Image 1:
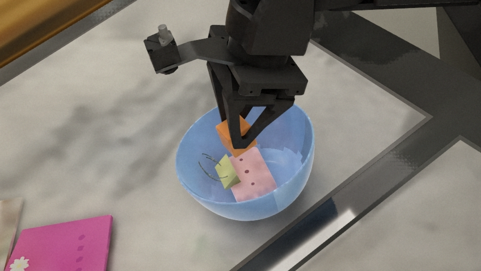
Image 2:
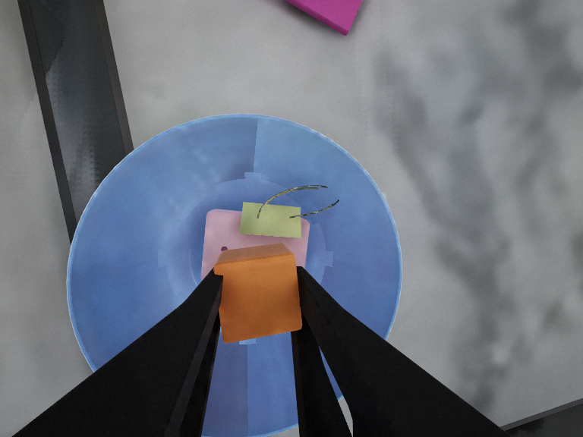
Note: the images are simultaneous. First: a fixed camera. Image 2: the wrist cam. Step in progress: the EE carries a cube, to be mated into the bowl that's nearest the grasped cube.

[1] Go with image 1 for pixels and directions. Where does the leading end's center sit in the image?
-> [239, 144]
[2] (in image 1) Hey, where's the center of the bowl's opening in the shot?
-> [242, 145]
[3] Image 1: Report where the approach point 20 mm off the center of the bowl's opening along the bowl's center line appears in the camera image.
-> [237, 132]
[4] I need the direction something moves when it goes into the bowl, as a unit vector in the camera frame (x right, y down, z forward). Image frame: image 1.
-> [0.27, 0.67, 0.69]
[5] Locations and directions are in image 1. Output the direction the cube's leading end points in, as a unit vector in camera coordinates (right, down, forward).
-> [0.25, 0.67, 0.69]
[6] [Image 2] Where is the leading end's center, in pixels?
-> [256, 276]
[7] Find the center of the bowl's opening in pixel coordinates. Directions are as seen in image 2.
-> [253, 280]
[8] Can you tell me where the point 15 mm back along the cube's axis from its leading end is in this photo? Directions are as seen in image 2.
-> [258, 287]
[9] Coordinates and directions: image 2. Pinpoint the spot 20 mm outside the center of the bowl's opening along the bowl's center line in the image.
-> [254, 294]
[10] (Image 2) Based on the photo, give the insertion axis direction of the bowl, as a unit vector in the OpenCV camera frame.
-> [-0.18, -0.03, 0.98]
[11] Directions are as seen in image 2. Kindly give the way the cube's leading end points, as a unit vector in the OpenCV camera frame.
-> [-0.17, -0.05, 0.98]
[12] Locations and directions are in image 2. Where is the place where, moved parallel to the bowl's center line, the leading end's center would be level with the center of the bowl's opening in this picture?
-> [256, 275]
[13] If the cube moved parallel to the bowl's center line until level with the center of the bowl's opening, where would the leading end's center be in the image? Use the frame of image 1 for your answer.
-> [240, 145]
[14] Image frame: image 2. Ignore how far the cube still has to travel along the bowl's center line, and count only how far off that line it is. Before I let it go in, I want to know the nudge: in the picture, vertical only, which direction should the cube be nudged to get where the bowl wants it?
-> Down
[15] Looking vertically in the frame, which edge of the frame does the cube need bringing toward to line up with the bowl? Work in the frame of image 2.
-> The bottom edge
